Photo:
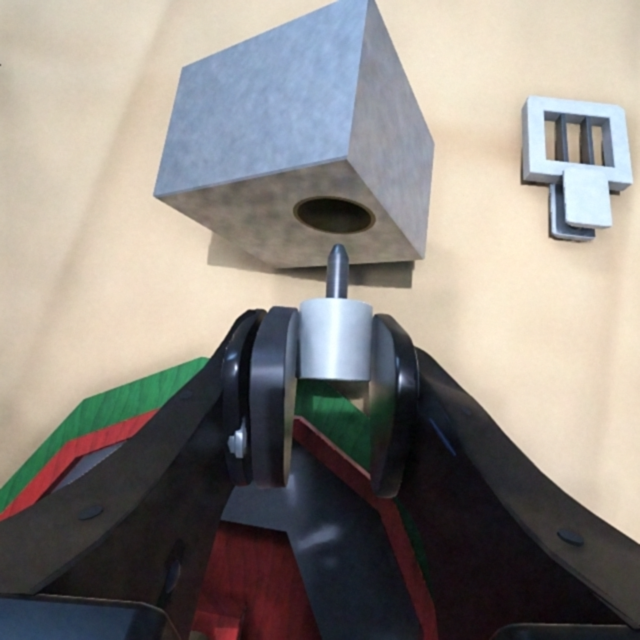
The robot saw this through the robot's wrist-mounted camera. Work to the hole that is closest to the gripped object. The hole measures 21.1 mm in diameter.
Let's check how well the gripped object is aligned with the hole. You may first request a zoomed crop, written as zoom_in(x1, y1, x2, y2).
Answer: zoom_in(210, 140, 510, 440)
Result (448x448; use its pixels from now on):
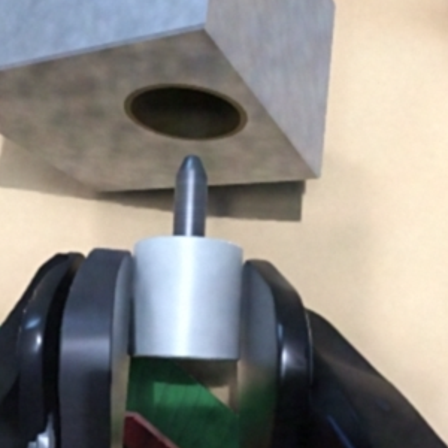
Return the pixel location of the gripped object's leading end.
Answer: [192, 156]
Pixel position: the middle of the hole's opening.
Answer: [185, 114]
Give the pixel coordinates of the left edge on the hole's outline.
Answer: [130, 107]
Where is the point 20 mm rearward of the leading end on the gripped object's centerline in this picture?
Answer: [187, 261]
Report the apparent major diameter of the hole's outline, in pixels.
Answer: 111
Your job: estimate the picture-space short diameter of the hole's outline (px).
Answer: 50
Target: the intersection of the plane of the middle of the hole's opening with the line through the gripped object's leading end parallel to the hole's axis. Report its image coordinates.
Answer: [197, 116]
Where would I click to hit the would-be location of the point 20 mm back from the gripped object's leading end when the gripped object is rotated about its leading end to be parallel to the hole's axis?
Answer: [179, 260]
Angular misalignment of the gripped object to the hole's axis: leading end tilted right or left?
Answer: left
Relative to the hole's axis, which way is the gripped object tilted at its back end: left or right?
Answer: right
